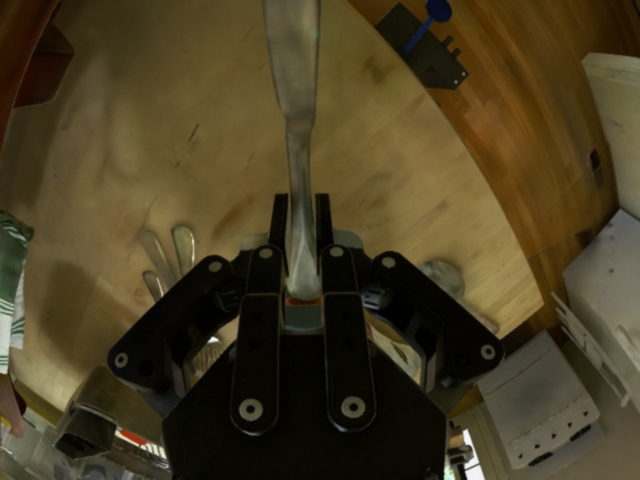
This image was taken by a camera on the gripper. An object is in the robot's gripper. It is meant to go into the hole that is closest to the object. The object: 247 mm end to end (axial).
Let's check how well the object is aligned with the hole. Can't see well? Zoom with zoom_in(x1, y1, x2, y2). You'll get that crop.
zoom_in(200, 120, 390, 310)
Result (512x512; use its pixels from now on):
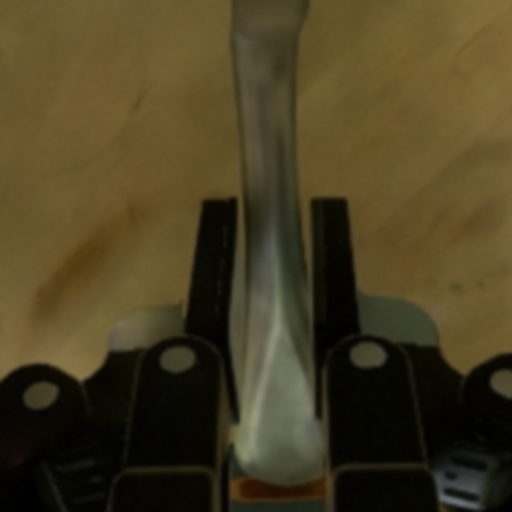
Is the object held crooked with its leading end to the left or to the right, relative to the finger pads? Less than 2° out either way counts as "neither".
neither
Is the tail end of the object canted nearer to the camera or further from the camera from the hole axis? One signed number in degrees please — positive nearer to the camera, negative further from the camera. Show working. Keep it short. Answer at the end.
If it were straight, the object would be seen about 49° from end-on
It's seen about 37° from end-on
Its tail end leans 49 - 37 = 12° nearer to the camera, so its leading end points further from the camera
So: 12
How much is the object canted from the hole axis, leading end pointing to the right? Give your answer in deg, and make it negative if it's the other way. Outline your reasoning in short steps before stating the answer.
Leading end at [290, 482]
50 mm back along its center line: [280, 338]
If it were straight, that would be at [282, 310]
The difference has a component of 3.5 px to the left
At about 4.66 px/mm, that's 3.5 / 4.66 = 0.8 mm
Its tail end leans asin(0.8 / 50) = 1° that way, so its leading end points to the right
So: 1
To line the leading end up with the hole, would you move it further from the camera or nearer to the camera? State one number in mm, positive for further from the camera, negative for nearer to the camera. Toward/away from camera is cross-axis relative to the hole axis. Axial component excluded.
11.5
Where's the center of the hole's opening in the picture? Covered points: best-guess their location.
[290, 487]
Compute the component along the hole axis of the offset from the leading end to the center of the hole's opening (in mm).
12.2
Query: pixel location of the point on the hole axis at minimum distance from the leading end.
[288, 453]
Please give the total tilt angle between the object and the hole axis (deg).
12
